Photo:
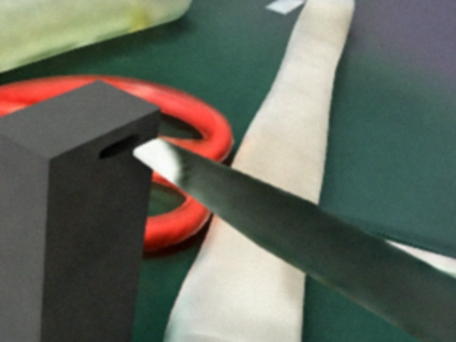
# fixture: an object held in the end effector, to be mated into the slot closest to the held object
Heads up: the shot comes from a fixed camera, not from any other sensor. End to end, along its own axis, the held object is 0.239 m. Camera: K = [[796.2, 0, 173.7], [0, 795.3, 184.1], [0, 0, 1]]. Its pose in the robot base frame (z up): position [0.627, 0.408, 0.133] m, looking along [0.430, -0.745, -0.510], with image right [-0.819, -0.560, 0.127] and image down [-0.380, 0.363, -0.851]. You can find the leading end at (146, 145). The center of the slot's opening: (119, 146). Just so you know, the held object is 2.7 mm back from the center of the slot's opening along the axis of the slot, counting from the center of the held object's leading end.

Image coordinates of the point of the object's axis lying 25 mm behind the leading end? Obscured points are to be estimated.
(249, 203)

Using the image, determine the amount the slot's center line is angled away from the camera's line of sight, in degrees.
58

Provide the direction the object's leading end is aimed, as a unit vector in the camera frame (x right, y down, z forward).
[-0.78, -0.45, 0.44]

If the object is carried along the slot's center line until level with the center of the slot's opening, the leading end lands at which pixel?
(135, 140)

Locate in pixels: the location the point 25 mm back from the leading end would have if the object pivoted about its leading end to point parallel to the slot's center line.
(251, 196)

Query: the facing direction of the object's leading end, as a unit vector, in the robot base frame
[1.00, -0.05, 0.06]

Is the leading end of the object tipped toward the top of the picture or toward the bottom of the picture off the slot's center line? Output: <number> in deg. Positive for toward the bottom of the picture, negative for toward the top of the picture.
-3

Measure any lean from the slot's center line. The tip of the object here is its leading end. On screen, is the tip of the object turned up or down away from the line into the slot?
up

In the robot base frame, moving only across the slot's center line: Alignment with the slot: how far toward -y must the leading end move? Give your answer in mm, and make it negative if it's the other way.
-5.0

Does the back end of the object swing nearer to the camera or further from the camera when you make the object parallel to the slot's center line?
Nearer

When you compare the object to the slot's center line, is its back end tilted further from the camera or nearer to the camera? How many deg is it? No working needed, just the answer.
2° further

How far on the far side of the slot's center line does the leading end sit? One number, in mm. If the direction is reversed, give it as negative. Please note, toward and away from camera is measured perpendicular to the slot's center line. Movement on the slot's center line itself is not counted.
4.4

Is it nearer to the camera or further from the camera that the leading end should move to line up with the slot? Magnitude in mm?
4.4 mm nearer

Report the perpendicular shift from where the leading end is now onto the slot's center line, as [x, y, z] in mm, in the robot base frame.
[0.2, 5.0, 0.4]
